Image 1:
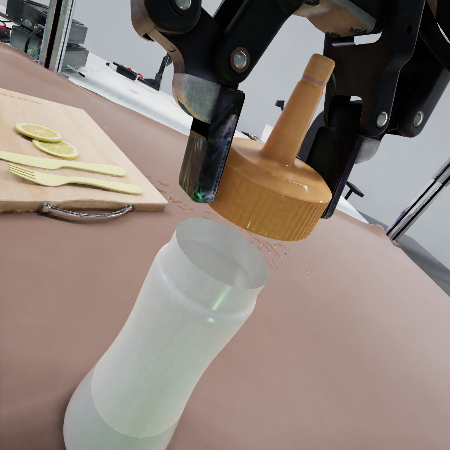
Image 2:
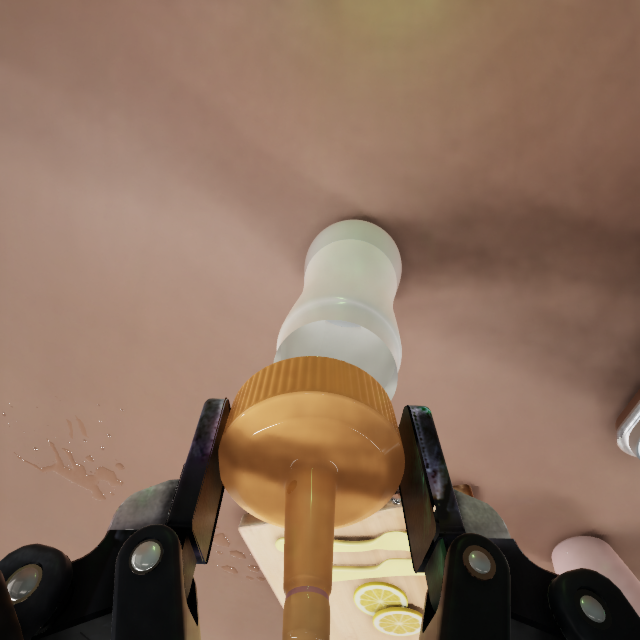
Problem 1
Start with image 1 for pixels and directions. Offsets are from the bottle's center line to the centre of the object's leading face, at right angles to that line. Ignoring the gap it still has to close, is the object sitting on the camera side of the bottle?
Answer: No
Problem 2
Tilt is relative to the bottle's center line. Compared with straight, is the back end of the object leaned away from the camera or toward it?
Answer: Toward the camera
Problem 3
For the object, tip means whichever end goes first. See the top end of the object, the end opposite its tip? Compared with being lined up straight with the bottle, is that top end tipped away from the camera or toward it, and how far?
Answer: Toward the camera, 4 degrees.
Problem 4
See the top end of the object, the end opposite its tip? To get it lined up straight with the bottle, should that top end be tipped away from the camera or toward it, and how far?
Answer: Away from the camera, 4 degrees.
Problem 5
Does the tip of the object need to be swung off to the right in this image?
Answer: No.
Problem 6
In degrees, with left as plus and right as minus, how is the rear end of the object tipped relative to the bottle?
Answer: +6°
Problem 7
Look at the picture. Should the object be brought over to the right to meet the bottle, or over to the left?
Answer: left
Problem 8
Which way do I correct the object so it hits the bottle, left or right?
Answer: left
